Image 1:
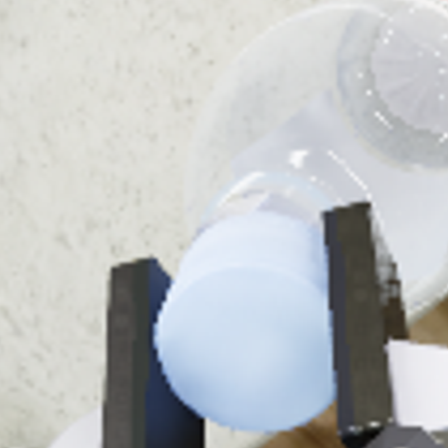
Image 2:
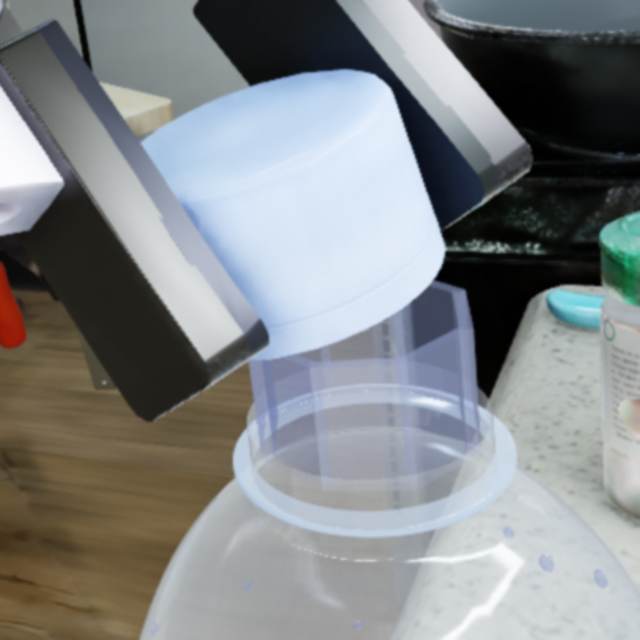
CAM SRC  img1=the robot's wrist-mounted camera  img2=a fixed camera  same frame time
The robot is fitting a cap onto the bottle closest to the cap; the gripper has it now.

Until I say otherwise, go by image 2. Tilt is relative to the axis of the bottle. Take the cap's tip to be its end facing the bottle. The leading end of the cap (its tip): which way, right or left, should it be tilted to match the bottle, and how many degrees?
Left, 12°
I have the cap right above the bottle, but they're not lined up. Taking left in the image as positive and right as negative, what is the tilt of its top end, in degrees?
12°
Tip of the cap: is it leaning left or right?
Right.
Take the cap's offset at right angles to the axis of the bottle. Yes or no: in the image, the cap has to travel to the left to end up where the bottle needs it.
No
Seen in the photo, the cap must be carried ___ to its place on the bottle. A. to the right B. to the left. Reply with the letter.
A
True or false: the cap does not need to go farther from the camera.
False
